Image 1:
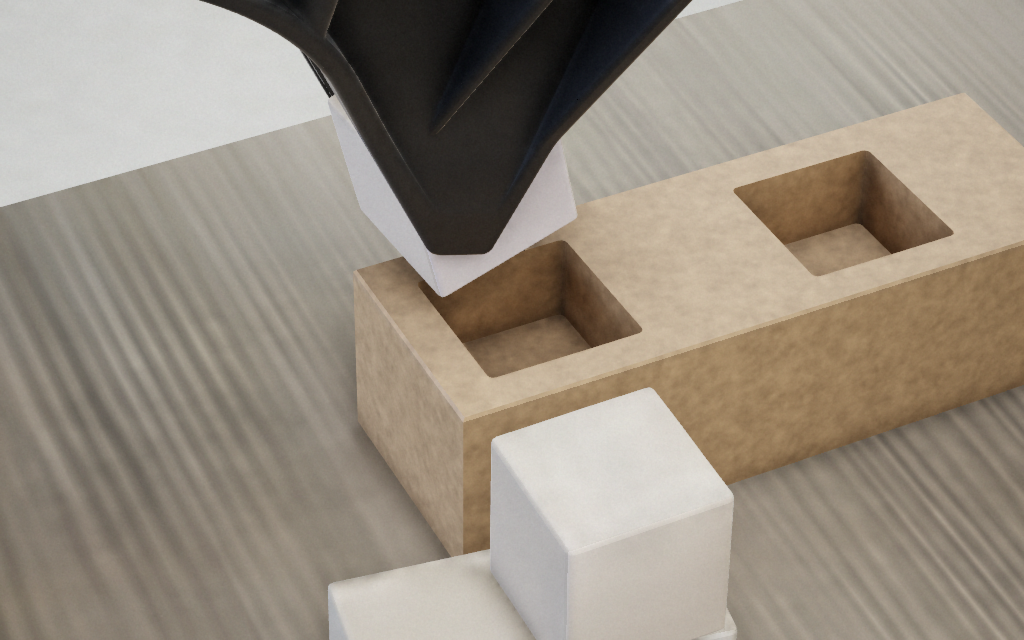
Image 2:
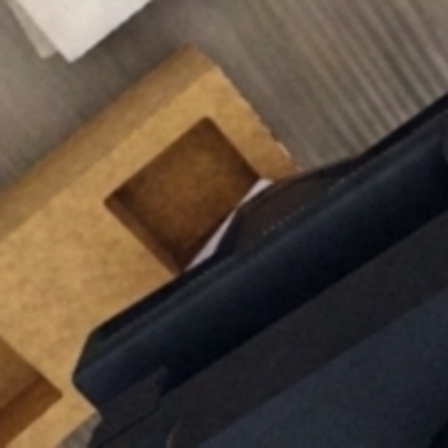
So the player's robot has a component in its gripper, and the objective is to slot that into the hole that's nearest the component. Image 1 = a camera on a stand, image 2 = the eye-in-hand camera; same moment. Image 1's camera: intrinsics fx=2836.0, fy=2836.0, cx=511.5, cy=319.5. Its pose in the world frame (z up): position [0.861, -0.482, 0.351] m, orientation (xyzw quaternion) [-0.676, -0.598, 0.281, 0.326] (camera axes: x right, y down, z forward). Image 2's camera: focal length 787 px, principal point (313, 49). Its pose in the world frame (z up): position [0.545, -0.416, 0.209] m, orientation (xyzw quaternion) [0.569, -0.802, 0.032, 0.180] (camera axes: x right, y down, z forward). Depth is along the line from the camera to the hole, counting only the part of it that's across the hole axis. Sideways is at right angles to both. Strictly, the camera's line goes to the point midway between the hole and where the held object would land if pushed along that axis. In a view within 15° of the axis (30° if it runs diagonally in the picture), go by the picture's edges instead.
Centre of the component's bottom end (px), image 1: (468, 212)
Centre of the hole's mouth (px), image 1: (529, 306)
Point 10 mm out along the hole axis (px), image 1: (529, 262)
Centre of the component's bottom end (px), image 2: (264, 267)
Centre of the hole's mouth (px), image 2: (195, 202)
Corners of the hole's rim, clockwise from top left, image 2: (100, 201), (207, 112), (283, 204), (184, 290)
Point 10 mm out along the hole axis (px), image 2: (204, 218)
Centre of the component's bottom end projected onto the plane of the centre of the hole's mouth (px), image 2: (254, 253)
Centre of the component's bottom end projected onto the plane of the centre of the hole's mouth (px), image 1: (468, 249)
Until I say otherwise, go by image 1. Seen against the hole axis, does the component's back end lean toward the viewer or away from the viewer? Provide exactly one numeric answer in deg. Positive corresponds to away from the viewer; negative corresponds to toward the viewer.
-11
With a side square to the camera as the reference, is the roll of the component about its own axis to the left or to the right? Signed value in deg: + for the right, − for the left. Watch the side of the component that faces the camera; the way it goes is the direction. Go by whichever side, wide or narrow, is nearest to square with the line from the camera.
+21
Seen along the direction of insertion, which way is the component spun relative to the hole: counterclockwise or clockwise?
It's spun counterclockwise.
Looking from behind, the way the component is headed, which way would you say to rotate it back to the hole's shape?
Clockwise.
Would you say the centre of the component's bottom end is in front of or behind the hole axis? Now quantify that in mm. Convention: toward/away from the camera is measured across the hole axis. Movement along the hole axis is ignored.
Behind, 17 mm
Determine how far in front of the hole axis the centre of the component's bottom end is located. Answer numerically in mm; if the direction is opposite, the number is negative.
-17
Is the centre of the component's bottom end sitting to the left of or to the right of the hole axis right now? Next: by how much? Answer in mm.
Left, 11 mm
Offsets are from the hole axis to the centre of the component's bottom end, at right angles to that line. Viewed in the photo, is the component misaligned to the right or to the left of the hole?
Left
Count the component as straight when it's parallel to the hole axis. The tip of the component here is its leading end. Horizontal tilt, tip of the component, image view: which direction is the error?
Right
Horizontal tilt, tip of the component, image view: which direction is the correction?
Left
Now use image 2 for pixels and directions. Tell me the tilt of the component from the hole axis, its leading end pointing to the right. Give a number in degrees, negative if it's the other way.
-13
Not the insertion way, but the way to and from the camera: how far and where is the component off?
19 mm too far from the camera
